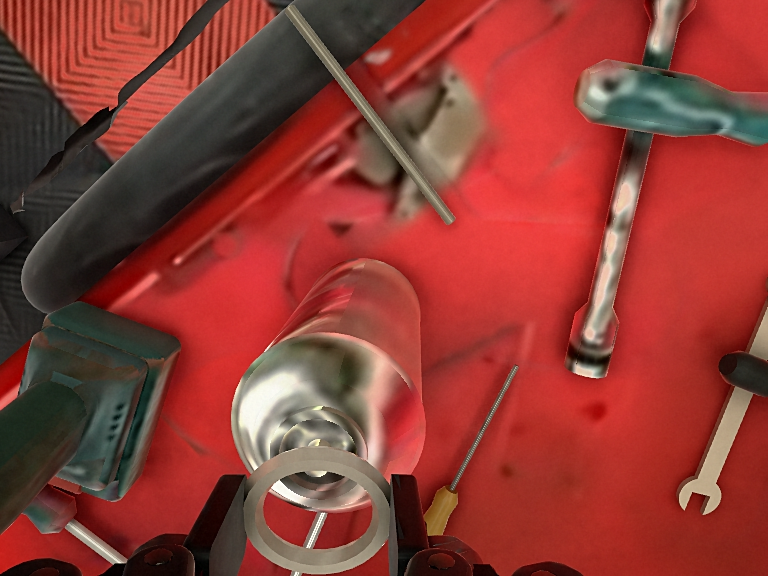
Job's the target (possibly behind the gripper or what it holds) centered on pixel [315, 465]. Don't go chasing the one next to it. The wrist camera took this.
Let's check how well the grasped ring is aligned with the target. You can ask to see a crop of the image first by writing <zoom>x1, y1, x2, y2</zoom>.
<zoom>210, 366, 420, 576</zoom>
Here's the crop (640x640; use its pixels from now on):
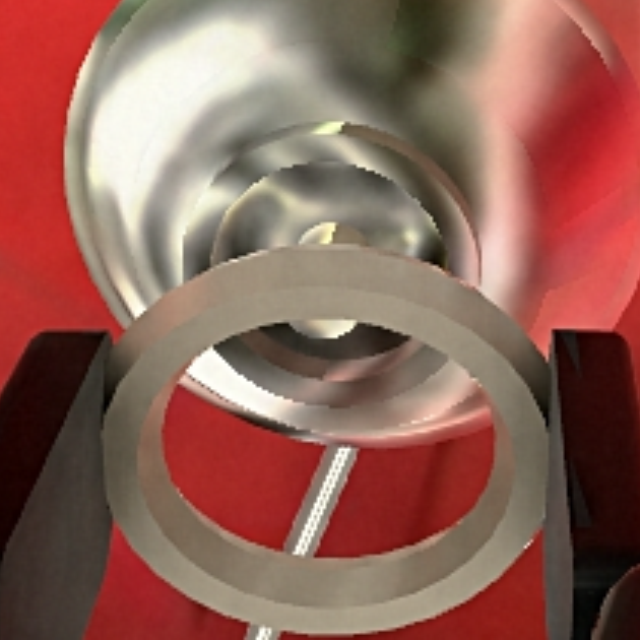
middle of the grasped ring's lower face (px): (331, 421)
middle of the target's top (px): (320, 302)
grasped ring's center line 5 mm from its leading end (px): (327, 464)
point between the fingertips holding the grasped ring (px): (331, 434)
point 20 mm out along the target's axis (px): (283, 421)
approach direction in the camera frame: [0.05, -0.23, 0.97]
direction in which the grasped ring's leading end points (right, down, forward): [-0.02, -0.39, 0.92]
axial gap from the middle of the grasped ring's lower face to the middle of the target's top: 18 mm
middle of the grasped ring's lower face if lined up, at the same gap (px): (287, 408)
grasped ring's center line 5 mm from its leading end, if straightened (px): (322, 456)
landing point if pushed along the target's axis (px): (361, 314)

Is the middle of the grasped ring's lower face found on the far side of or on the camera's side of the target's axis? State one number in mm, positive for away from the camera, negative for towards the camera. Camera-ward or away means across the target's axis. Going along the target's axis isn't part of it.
0

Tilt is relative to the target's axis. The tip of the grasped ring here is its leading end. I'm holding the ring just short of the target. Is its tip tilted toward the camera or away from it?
Toward the camera.

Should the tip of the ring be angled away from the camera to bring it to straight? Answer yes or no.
yes

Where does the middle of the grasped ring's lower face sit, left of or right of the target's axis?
right

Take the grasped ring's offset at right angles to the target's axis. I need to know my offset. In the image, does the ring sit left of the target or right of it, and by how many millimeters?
Right of it, 4 mm

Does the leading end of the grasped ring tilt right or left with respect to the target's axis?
left

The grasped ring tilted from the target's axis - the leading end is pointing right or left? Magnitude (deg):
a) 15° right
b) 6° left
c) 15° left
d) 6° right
b
